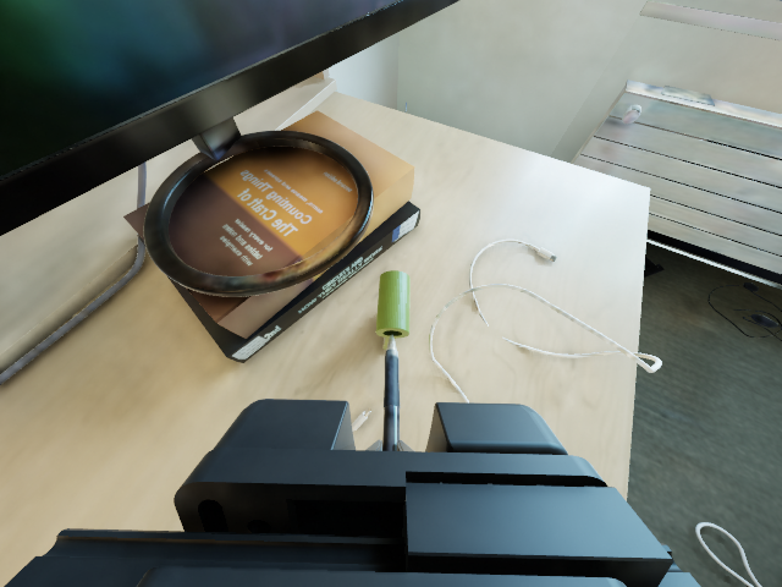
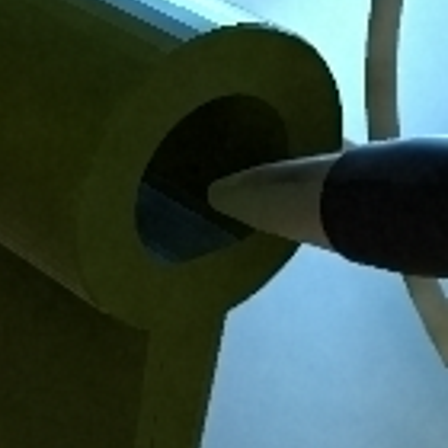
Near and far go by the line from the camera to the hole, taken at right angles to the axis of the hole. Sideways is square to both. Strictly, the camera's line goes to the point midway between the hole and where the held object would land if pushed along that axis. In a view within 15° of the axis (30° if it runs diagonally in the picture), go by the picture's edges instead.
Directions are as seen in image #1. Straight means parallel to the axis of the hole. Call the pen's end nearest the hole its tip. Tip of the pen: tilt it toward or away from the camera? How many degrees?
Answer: Toward, 21°
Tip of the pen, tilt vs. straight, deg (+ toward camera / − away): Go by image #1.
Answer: -21°
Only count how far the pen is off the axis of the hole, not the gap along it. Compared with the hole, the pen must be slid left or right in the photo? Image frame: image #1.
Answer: Right
